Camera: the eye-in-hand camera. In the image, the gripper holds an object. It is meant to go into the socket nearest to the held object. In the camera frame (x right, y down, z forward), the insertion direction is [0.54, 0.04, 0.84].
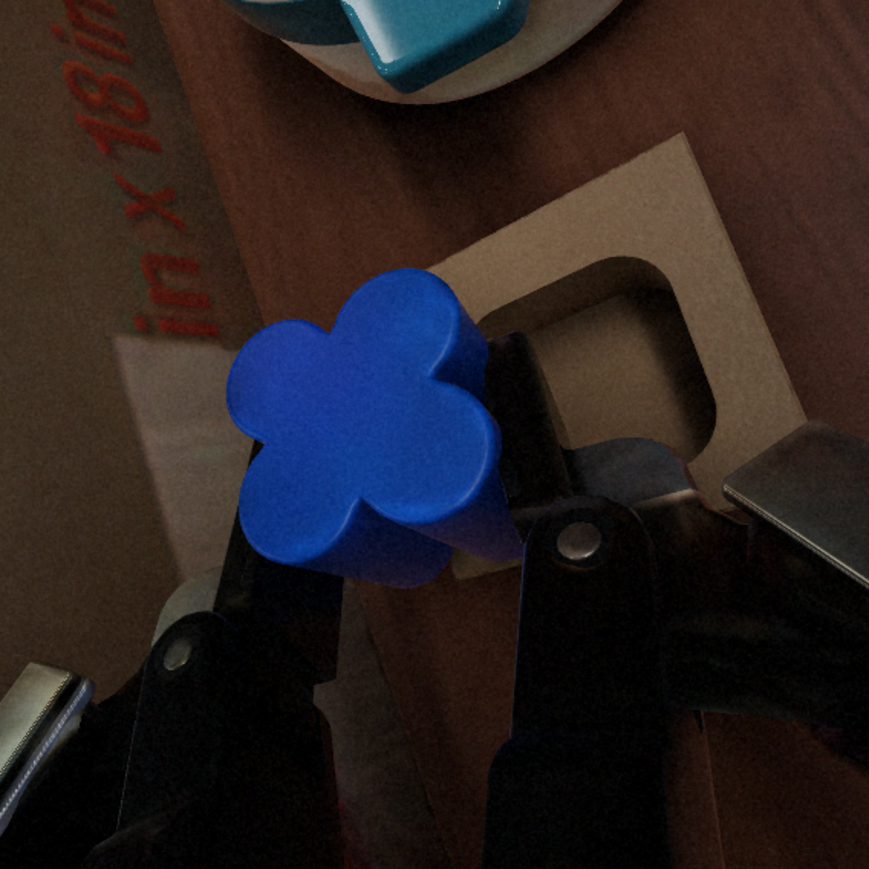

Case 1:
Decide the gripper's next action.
Swing the object's rear end 14° down in the image and 5° farther from the camera, pivoting on its leading end. Move the object 19.0 mm up in the image and 20.0 mm closer to the camera. Then slide it straight in.
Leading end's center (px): [442, 478]
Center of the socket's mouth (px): [576, 384]
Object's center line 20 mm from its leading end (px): [400, 450]
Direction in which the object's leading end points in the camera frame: [0.43, 0.28, 0.86]
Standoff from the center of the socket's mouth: 6.8 mm
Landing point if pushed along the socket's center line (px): [458, 477]
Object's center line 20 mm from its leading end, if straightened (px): [385, 480]
